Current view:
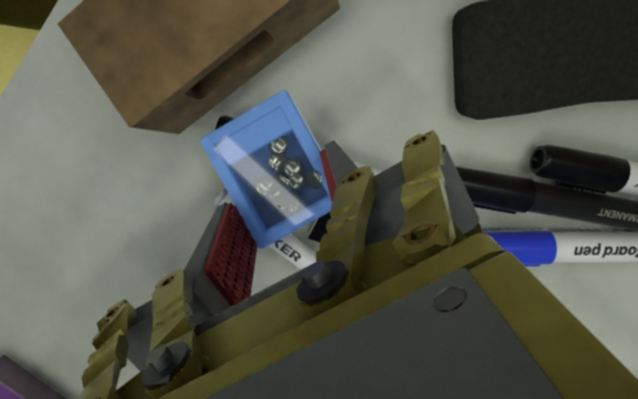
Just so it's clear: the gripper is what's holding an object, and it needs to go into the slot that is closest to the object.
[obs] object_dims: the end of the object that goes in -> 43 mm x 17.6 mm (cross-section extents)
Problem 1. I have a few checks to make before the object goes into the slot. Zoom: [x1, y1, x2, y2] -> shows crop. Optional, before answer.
[80, 0, 440, 360]
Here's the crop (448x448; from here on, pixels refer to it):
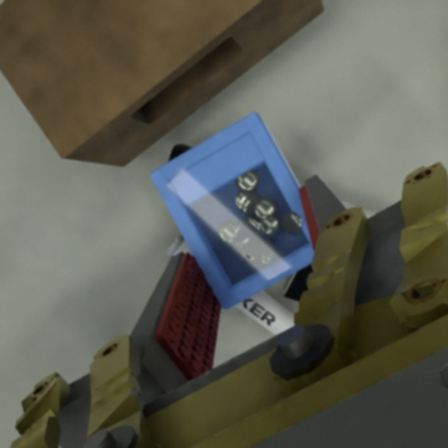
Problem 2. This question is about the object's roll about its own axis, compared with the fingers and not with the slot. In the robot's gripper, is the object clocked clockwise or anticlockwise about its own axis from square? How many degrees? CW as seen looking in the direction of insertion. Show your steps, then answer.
Across its leading end, its midline runs from [155, 175] to [259, 114]
Square in the fingers, that would run from [156, 175] to [259, 114]
So it's rolled about 1° clockwise
=> 1° clockwise
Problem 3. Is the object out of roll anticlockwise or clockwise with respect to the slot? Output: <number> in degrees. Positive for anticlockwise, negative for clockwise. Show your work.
Across its leading end, its midline runs from [155, 175] to [259, 114]
Matched to the slot, that would run from [157, 175] to [259, 113]
So it's rolled about 3° clockwise
=> -3
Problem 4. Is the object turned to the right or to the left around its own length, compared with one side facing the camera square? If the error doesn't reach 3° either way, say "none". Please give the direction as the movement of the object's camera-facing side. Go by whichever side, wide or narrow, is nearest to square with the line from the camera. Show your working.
Across its leading end, its midline runs from [155, 175] to [259, 114]
Square to the camera, that would run from [153, 174] to [260, 116]
So it's rolled about 9° to the left
=> left
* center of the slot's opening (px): [187, 83]
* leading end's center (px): [207, 145]
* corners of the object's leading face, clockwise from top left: [147, 173], [255, 109], [263, 119], [164, 177]
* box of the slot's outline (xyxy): [128, 35, 243, 124]
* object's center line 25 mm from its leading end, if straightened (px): [247, 203]
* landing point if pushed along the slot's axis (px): [171, 94]
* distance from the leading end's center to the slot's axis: 7.0 mm
